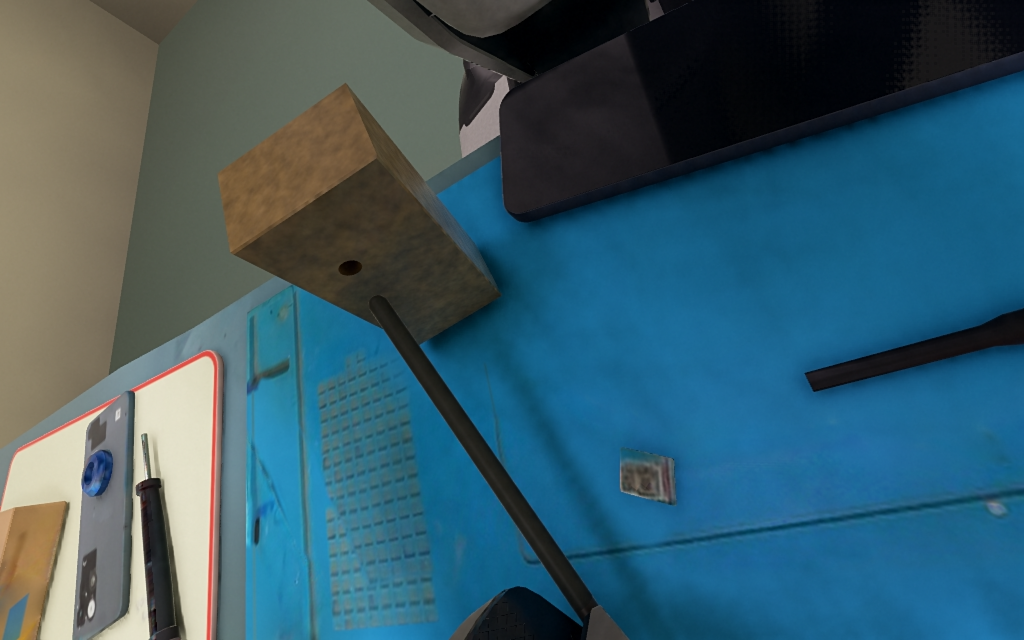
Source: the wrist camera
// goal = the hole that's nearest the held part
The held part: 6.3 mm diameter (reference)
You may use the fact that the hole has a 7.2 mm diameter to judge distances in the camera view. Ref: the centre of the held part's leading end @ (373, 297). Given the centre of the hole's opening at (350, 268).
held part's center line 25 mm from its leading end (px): (415, 358)
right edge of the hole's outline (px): (361, 265)
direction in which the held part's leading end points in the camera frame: [-0.60, -0.78, 0.21]
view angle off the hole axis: 50 degrees
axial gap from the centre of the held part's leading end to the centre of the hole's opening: 0.87 cm
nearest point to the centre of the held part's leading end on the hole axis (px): (357, 289)
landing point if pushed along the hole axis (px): (366, 276)
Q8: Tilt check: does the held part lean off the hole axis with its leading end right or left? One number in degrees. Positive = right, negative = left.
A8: -14
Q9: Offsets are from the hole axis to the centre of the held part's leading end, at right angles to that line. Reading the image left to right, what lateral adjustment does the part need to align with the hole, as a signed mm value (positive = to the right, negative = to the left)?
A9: -3.9 mm
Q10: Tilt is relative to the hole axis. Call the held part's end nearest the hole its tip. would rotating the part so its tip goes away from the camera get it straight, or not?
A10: yes
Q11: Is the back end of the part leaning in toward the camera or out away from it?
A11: away
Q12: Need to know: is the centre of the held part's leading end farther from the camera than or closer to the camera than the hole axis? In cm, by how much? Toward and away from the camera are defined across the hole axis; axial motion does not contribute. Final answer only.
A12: 0.64 cm farther
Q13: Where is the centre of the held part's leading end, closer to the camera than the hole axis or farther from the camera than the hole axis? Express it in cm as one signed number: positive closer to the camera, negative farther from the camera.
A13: -0.64
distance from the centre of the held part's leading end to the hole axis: 0.75 cm
